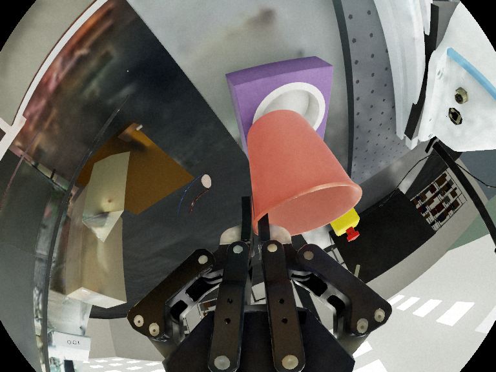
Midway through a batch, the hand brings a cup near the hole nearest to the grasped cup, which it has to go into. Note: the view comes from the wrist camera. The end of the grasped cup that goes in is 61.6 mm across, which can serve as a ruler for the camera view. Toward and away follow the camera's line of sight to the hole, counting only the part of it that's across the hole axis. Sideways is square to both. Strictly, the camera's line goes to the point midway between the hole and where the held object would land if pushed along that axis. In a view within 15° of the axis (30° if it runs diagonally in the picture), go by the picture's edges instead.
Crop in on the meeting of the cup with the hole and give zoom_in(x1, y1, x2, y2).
zoom_in(190, 40, 400, 250)
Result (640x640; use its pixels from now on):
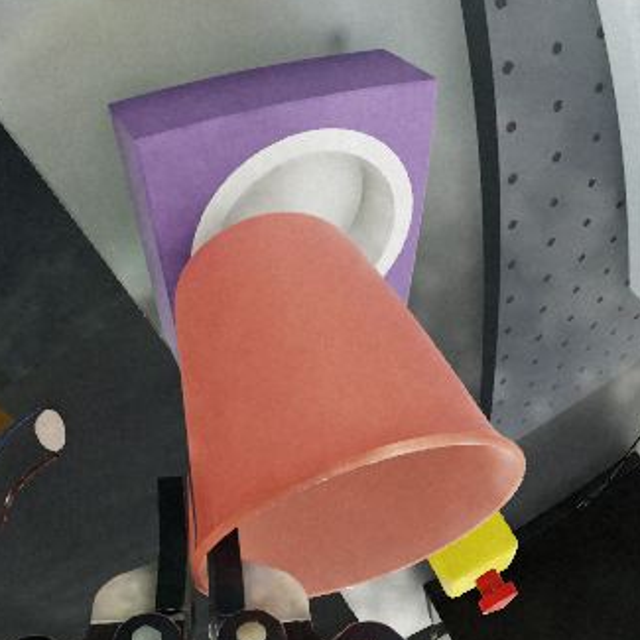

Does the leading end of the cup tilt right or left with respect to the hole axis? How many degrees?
right, 8 degrees

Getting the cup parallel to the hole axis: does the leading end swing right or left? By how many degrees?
left, 8 degrees
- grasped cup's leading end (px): [267, 284]
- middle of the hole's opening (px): [309, 242]
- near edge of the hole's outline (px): [261, 175]
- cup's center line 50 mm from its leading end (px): [321, 420]
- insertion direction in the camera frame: [-0.31, -0.76, 0.56]
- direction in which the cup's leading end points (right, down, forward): [-0.19, -0.83, 0.52]
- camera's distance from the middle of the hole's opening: 18.3 cm
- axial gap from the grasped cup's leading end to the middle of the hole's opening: 4.6 mm
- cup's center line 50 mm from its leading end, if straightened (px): [348, 406]
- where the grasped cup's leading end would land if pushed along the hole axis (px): [260, 275]
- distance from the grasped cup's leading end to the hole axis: 18.2 mm
